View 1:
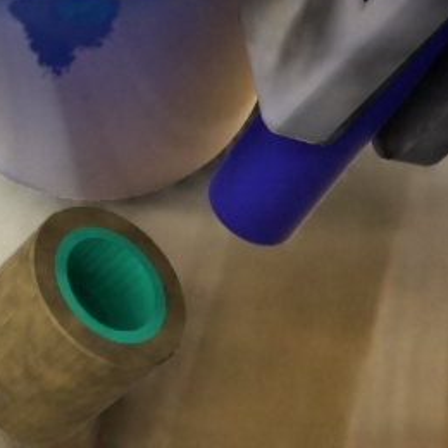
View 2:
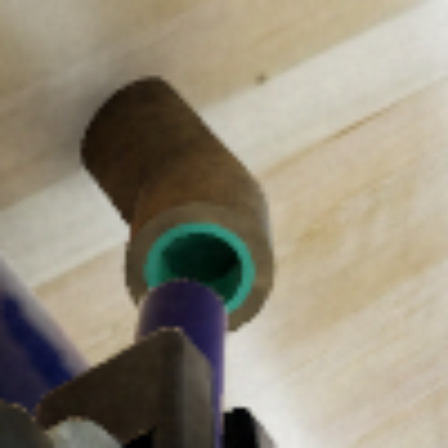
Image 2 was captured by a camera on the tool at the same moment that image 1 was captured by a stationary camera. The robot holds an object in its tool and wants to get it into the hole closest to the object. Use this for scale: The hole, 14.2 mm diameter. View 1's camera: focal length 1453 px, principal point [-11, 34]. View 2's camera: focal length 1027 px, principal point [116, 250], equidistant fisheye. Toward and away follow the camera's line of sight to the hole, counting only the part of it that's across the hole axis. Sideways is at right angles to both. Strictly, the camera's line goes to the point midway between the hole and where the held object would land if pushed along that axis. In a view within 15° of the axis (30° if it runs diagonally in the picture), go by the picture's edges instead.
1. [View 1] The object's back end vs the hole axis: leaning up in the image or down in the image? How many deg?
9 deg up

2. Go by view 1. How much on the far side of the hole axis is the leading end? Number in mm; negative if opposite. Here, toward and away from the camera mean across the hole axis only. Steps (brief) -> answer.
View 1: leading end at [249, 209], hole at [111, 283]
View 2: leading end at [182, 314], hole at [199, 272]
Let g be the gap along the axis, d the offset away from view 1's camera, and s the offset downward in view 1
s ≈ 4.5 mm
In view 1 it looks 19.2 mm out along the axis: 0.72 g + 0.7 d - 0.01 s = 19.2
In view 2 it looks -2.0 mm across the axis (right is positive): -0.99 d + 0.16 s = -2.0
Solving: g = 24.1 mm, d = 2.7 mm
Final answer: +2.7
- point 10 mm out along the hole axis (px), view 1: [151, 247]
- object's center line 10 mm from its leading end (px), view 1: [288, 158]
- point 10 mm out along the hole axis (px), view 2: [198, 300]
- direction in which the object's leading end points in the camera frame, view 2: [0.11, -0.54, 0.83]
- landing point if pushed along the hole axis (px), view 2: [188, 244]
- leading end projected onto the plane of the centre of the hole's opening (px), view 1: [143, 299]

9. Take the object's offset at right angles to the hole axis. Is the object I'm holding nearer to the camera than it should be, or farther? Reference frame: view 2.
It's nearer than it should be.

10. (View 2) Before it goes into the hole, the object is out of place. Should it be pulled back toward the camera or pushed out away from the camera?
Pushed out
